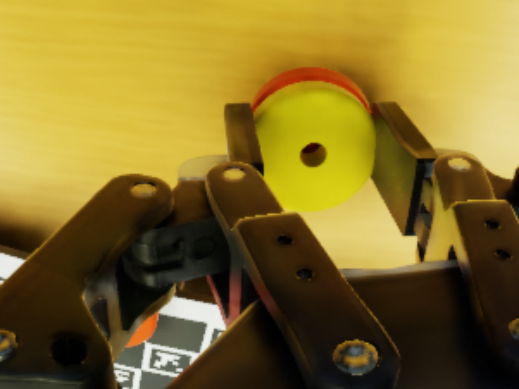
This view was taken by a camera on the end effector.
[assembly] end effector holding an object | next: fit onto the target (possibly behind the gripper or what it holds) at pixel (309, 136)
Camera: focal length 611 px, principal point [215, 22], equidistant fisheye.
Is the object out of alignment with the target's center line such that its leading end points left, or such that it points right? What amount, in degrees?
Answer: Left, 8°
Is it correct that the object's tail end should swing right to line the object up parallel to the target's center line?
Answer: No
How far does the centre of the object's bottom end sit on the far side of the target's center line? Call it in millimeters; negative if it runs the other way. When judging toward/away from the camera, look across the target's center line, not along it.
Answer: -0.2
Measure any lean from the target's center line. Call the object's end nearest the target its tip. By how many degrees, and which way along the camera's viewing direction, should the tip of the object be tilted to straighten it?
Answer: 7° toward the camera
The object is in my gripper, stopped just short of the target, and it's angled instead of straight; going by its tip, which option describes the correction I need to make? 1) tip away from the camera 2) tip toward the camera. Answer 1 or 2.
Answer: 2
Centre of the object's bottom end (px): [308, 141]
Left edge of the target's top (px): [245, 141]
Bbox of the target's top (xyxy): [245, 78, 372, 188]
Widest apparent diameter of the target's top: 127 px
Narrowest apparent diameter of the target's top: 109 px
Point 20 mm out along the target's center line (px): [312, 174]
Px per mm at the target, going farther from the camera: 2.9
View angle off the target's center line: 31°
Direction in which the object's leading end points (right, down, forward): [-0.02, -0.22, 0.98]
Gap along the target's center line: 3.3 mm
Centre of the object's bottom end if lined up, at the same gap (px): [310, 142]
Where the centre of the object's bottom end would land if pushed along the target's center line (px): [307, 136]
